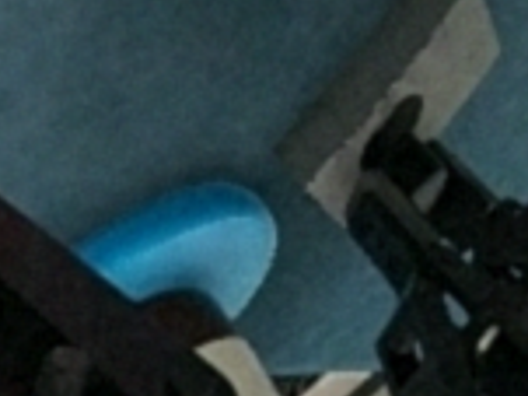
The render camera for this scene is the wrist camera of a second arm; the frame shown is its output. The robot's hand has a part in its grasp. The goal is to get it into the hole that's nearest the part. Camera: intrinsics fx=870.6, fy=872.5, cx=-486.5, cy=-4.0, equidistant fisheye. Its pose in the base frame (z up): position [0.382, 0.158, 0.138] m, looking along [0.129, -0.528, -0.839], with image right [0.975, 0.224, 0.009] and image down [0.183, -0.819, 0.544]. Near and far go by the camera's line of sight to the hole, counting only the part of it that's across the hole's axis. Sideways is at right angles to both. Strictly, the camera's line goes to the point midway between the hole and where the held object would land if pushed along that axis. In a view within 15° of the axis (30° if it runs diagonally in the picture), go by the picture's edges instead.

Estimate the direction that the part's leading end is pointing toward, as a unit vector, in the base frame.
[-0.02, -0.03, -1.00]

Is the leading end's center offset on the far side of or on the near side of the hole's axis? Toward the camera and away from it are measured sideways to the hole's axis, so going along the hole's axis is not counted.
Far side

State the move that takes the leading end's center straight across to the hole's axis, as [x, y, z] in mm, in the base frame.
[-10.9, 11.4, 0.0]

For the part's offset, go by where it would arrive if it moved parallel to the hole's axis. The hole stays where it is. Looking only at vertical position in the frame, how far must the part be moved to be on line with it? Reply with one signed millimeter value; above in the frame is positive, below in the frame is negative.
+8.6 mm

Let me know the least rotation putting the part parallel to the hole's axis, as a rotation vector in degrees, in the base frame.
[2, -1, 0]

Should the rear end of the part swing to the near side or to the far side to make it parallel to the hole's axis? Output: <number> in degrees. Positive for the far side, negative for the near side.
-0.9

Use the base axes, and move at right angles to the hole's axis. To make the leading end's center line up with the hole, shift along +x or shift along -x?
-x

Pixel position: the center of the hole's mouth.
[391, 134]

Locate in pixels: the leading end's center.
[386, 166]

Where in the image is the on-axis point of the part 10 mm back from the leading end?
[403, 186]

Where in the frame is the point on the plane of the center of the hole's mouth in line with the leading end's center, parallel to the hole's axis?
[383, 164]

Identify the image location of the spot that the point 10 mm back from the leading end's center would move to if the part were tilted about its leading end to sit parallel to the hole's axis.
[402, 186]
